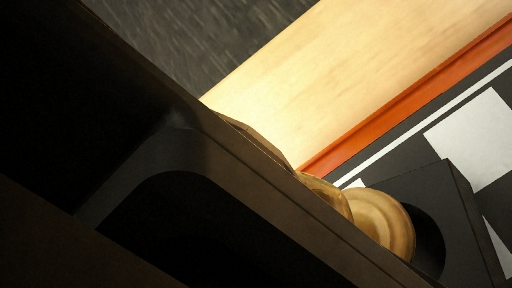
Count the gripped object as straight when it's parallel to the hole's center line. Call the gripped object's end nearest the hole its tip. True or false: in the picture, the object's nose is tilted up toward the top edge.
True
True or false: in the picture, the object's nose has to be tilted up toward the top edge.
False
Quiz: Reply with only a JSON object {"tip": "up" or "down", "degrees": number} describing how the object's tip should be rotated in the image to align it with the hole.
{"tip": "down", "degrees": 4}
